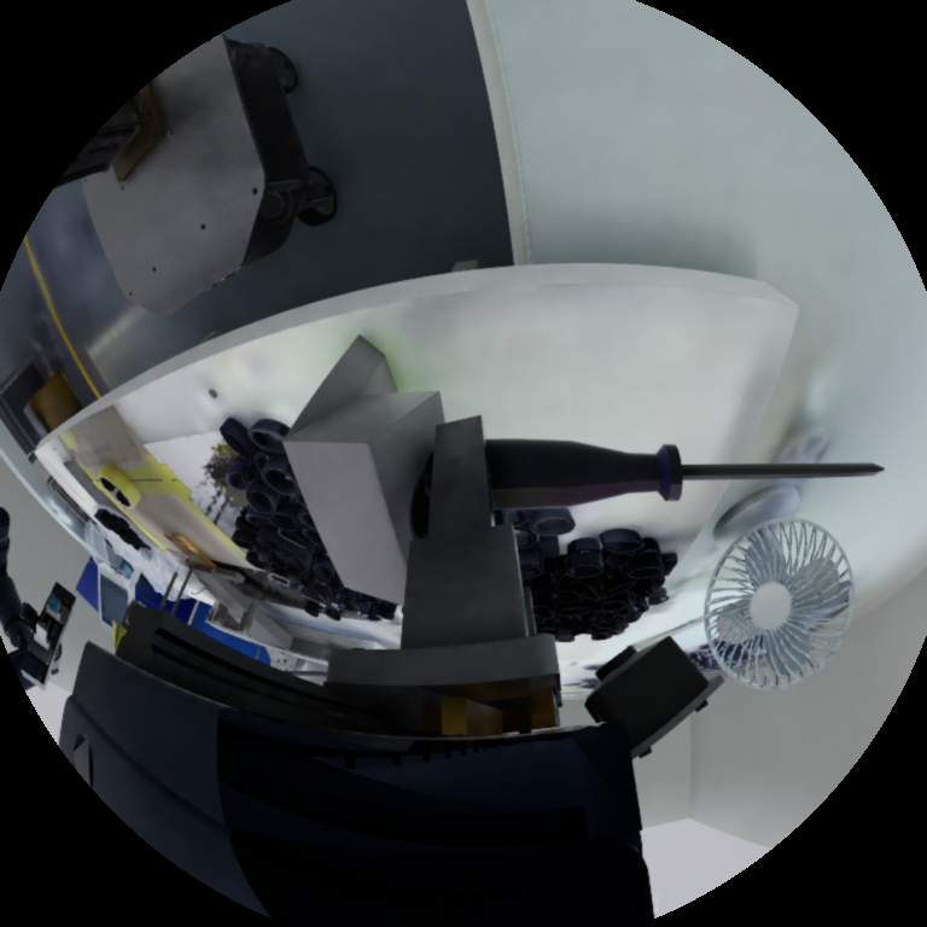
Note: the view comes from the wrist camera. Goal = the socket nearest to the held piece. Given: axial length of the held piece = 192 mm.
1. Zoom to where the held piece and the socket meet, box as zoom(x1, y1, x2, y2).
zoom(370, 290, 710, 630)
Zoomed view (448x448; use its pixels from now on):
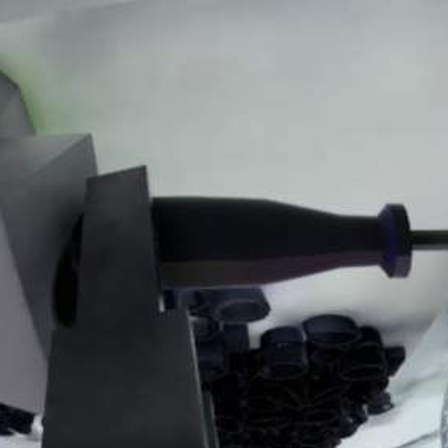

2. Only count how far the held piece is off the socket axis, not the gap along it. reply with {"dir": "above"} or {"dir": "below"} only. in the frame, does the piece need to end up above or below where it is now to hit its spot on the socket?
{"dir": "below"}

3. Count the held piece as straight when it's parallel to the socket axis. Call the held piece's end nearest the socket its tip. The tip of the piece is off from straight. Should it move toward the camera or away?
toward

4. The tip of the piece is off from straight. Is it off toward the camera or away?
away

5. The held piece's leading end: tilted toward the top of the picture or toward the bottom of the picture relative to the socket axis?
Down

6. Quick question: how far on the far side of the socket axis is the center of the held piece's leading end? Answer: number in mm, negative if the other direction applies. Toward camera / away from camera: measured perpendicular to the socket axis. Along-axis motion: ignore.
-1.5

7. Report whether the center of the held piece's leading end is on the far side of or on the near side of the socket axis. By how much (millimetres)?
1.5 mm to the near side

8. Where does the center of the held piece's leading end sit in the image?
(86, 243)

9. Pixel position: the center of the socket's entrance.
(80, 283)

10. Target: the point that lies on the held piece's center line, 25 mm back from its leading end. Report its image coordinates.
(165, 243)

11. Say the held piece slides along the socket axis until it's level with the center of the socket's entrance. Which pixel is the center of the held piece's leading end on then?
(82, 243)

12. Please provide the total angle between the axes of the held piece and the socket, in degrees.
4
